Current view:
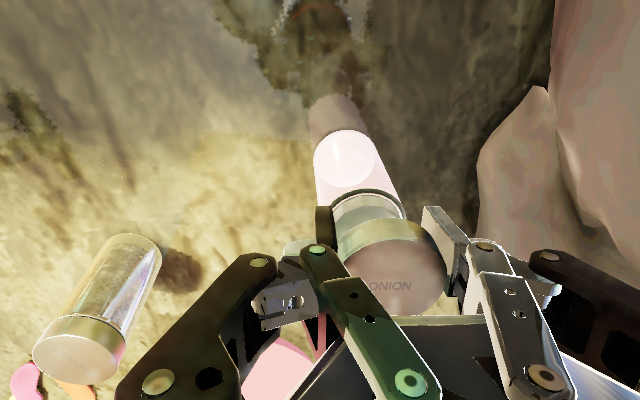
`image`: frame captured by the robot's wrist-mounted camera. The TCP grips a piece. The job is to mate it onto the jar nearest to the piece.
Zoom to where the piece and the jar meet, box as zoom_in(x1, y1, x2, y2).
zoom_in(270, 120, 510, 360)
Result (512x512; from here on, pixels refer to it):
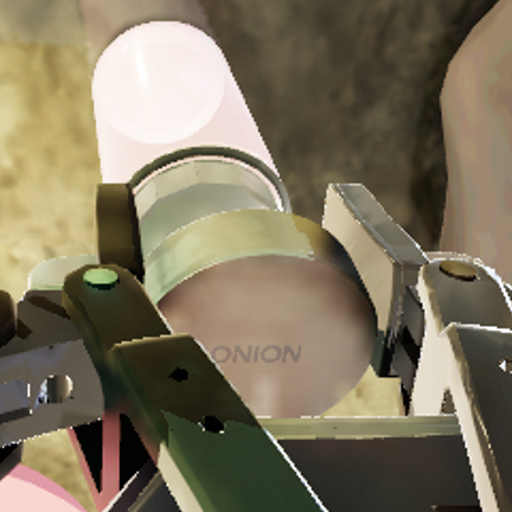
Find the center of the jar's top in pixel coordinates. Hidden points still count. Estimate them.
[207, 252]
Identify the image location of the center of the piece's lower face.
[241, 304]
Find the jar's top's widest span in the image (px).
166
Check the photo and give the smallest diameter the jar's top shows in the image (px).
130
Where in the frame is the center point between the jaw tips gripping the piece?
[221, 226]
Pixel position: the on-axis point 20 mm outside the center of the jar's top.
[224, 311]
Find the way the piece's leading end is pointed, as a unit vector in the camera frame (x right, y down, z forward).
[-0.05, -0.51, 0.86]
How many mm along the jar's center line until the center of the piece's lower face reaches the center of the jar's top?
30 mm
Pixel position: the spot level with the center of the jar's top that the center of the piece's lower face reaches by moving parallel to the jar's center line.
[213, 214]
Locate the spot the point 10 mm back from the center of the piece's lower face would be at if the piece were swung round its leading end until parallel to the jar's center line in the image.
[253, 342]
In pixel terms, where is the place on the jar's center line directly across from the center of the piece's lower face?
[234, 346]
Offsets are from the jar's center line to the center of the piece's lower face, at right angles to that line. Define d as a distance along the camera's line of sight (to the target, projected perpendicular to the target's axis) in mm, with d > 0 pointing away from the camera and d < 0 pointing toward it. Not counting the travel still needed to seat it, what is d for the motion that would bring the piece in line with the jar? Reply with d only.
10
